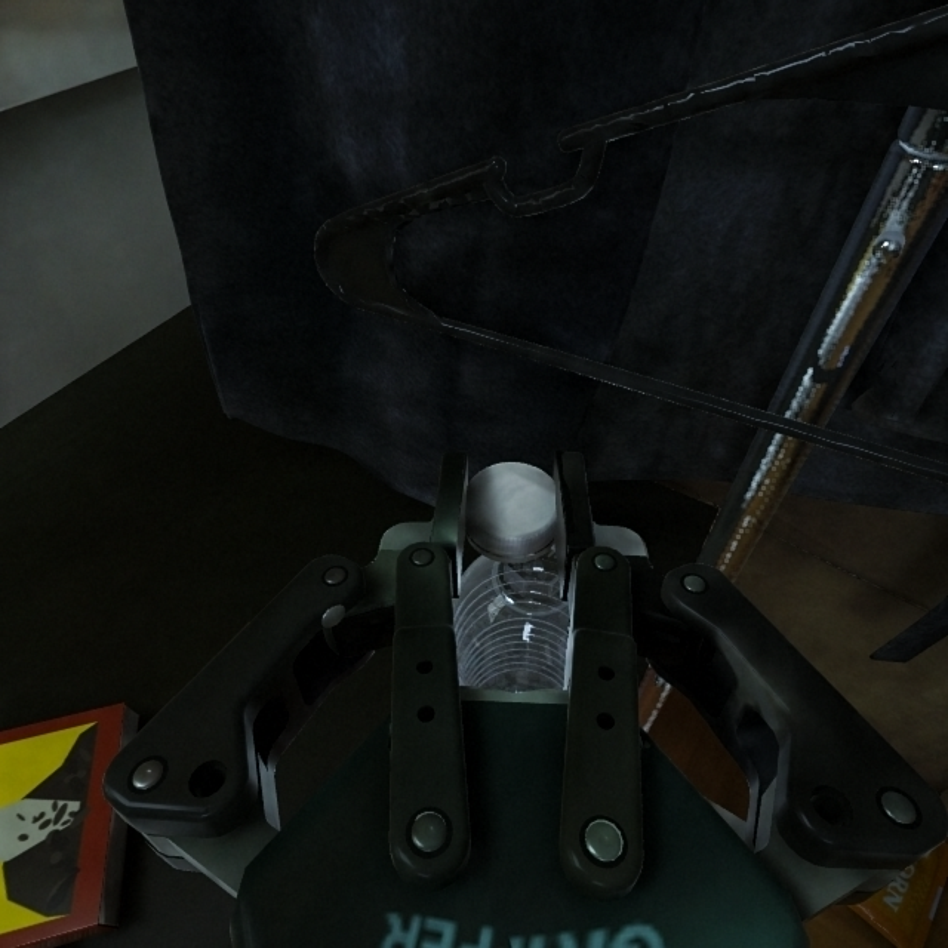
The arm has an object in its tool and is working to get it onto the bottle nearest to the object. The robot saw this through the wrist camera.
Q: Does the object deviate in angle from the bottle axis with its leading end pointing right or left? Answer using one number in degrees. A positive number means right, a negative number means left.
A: 0

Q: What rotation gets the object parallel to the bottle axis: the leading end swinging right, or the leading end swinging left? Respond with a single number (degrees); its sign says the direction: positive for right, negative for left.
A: 0

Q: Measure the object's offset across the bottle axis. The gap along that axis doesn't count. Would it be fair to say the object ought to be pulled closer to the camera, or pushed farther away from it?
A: pushed

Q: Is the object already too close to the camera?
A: Yes

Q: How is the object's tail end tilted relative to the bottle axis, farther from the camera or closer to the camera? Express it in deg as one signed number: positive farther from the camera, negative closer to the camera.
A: 0
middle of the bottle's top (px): (537, 555)
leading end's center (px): (511, 522)
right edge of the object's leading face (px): (560, 525)
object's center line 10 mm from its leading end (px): (512, 501)
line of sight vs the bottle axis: 33°
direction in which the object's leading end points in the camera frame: [0.03, 0.64, 0.76]
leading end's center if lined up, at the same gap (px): (540, 515)
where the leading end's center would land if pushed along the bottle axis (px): (510, 562)
